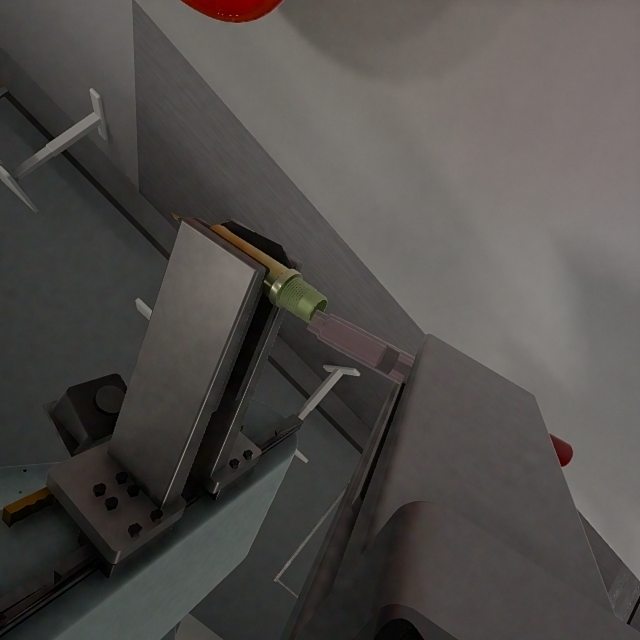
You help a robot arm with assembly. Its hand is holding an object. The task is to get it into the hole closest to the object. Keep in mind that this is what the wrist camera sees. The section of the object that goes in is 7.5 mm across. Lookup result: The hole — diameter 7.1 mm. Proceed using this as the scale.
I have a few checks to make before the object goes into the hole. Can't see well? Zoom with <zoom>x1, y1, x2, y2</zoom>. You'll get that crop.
<zoom>230, 230, 440, 440</zoom>
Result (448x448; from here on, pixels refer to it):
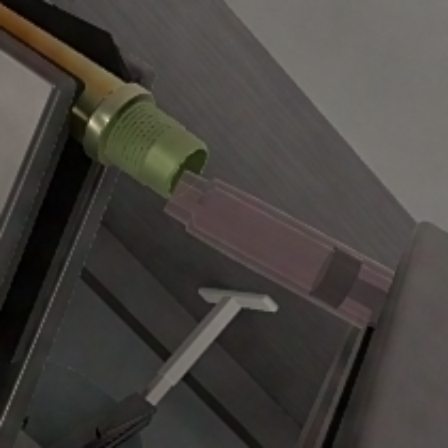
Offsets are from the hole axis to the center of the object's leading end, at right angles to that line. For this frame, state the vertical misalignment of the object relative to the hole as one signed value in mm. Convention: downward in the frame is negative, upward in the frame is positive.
-3 mm
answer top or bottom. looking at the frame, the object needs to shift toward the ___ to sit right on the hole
top
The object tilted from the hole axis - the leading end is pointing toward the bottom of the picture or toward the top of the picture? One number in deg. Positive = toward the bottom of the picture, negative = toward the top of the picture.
7
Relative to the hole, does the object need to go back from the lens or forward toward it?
Back from the lens, 7 mm.
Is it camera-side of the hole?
Yes.
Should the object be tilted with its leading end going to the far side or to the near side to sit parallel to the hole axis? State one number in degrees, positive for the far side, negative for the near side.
20
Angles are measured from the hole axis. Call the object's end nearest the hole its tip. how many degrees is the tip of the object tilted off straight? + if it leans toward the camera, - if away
+20°
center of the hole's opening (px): [188, 172]
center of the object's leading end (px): [174, 190]
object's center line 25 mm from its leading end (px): [363, 292]
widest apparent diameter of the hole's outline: 58 px
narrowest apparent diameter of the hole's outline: 21 px
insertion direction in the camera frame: [-0.76, -0.54, 0.35]
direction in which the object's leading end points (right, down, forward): [-0.88, -0.48, 0.02]
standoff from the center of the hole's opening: 2 mm
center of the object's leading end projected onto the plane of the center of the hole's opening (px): [158, 179]
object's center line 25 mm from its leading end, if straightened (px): [350, 315]
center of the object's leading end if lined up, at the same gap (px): [203, 183]
